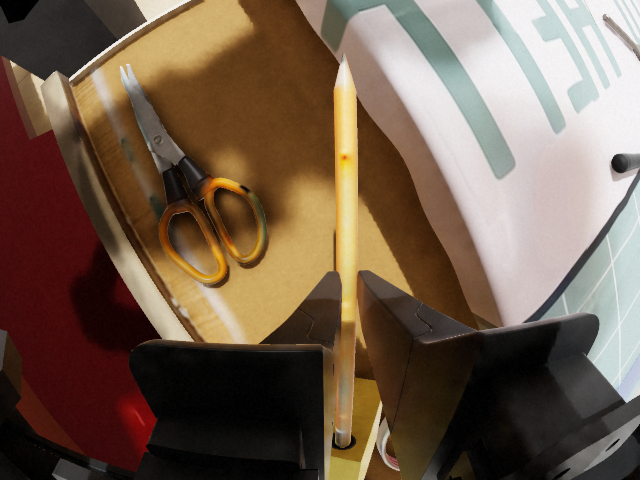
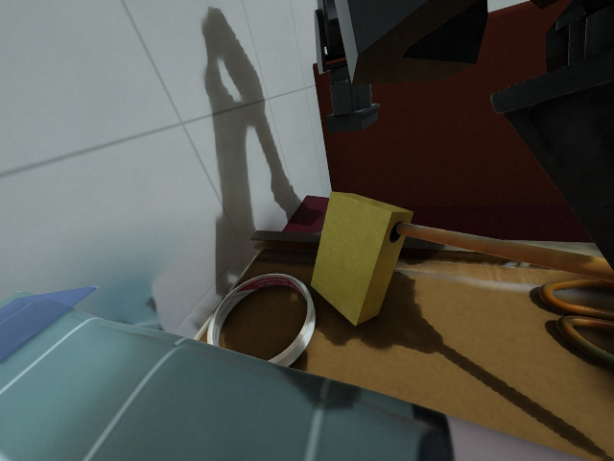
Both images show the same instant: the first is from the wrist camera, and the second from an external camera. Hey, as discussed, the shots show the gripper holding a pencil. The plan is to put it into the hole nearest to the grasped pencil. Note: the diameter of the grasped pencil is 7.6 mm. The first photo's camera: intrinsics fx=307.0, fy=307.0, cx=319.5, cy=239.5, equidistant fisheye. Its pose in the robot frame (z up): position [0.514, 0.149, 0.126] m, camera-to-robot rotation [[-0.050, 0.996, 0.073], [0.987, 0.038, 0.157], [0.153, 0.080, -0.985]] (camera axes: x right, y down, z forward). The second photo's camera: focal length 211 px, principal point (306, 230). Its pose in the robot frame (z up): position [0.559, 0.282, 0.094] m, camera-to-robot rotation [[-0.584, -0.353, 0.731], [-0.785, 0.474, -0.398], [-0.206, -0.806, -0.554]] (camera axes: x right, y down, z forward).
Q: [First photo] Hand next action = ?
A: Tilt the pencil's back end 3° right and 9° farther from the camera, pivoting on its leading end. Shift the pencil 0.34 cm farther from the camera. Then push it straight in.
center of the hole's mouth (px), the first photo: (341, 440)
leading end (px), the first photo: (342, 443)
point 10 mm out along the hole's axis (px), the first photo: (343, 426)
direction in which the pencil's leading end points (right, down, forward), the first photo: [0.02, 0.98, 0.22]
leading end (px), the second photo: (398, 228)
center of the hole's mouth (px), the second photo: (396, 232)
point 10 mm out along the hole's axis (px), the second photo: (411, 238)
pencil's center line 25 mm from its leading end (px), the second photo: (442, 236)
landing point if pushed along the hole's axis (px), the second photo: (397, 227)
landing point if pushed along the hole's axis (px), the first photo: (342, 444)
